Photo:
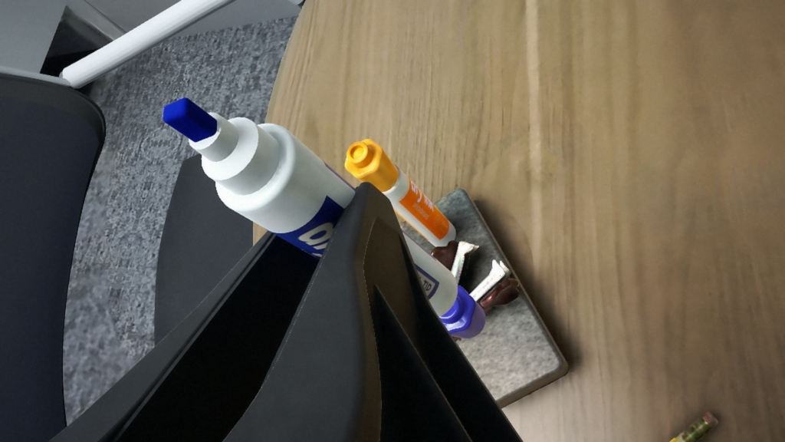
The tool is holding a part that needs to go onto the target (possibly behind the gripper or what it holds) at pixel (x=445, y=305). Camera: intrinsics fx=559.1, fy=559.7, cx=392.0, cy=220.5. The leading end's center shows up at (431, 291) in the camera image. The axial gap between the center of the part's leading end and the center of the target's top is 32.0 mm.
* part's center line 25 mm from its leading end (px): (400, 269)
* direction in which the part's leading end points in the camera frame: [0.41, 0.36, 0.84]
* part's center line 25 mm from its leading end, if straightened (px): (401, 271)
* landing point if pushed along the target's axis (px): (461, 311)
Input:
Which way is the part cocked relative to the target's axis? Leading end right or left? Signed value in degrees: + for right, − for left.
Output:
1
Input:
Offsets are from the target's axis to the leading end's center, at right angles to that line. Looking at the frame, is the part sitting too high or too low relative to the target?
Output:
Too low
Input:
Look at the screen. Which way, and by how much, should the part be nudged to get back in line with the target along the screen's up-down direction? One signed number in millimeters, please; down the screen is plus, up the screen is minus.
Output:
-3 mm
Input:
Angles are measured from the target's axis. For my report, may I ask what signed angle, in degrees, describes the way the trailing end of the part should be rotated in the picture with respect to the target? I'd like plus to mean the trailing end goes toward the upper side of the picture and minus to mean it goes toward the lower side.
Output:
-2°
